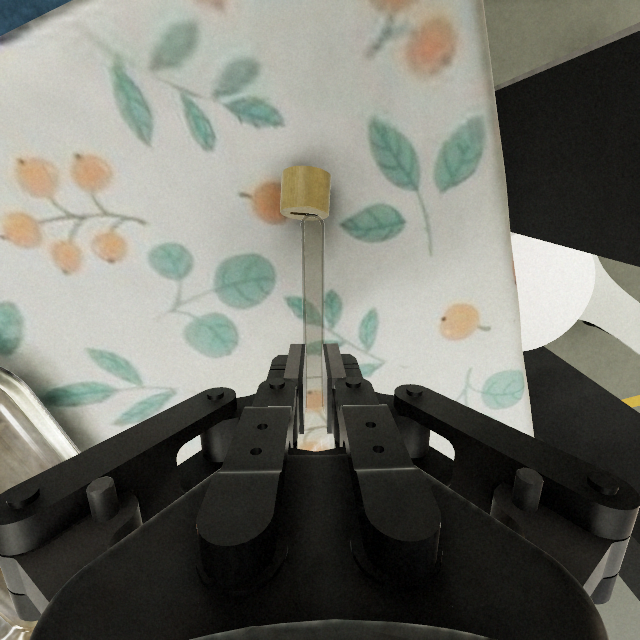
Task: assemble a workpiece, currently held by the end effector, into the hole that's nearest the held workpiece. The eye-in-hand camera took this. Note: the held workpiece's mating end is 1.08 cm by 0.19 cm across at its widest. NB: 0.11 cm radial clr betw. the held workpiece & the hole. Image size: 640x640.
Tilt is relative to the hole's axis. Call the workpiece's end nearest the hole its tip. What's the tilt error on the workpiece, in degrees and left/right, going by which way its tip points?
3.7° left
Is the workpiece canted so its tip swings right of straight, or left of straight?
Left
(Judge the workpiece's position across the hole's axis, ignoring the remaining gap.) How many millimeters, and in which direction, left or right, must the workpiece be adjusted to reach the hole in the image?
4 mm, left
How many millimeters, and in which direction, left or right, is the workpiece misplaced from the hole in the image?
4 mm, right
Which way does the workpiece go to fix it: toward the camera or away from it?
Away from the camera, 4 mm.
